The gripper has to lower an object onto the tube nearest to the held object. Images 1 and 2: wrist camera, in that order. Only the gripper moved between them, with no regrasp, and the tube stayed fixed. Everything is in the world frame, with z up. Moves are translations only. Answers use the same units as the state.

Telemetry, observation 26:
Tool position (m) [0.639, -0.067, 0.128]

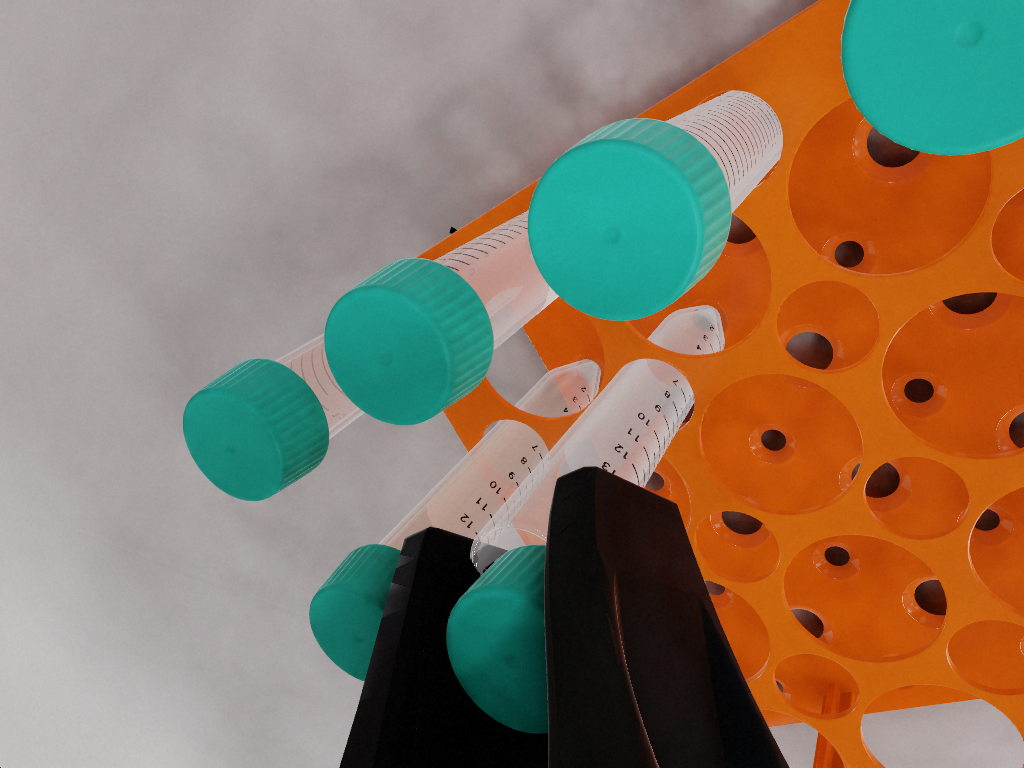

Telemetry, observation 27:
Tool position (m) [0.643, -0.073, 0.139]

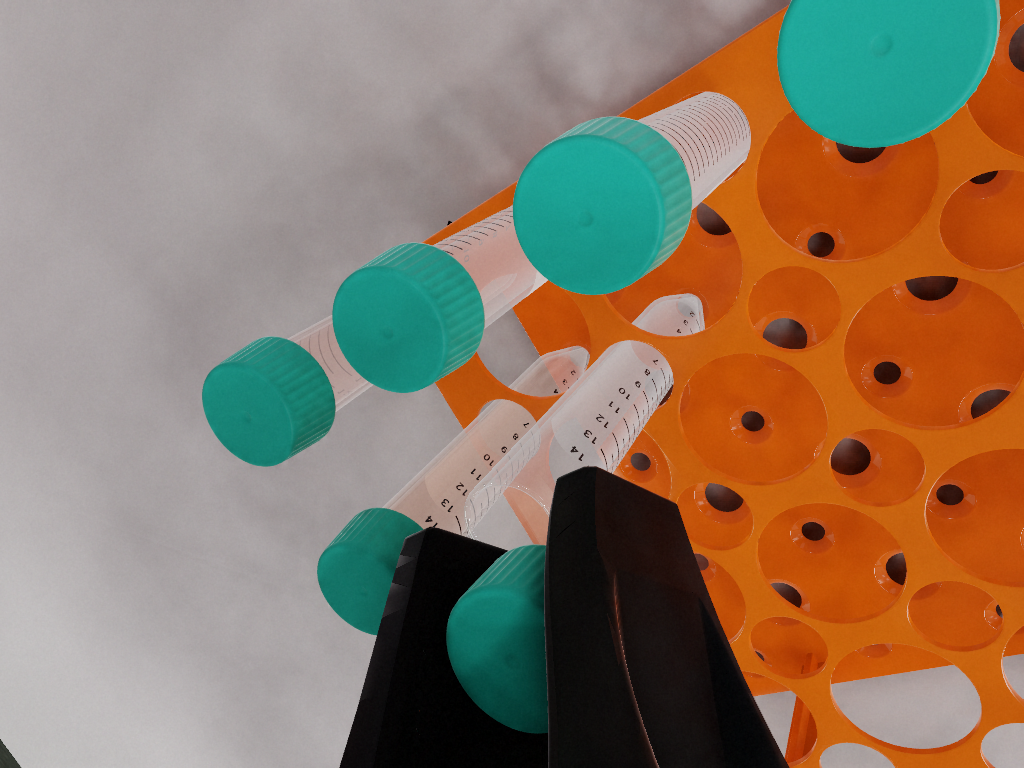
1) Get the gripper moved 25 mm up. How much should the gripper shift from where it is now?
[0.000, 0.000, 0.025]

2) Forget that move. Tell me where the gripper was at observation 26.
[0.639, -0.067, 0.128]

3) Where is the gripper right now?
[0.643, -0.073, 0.139]
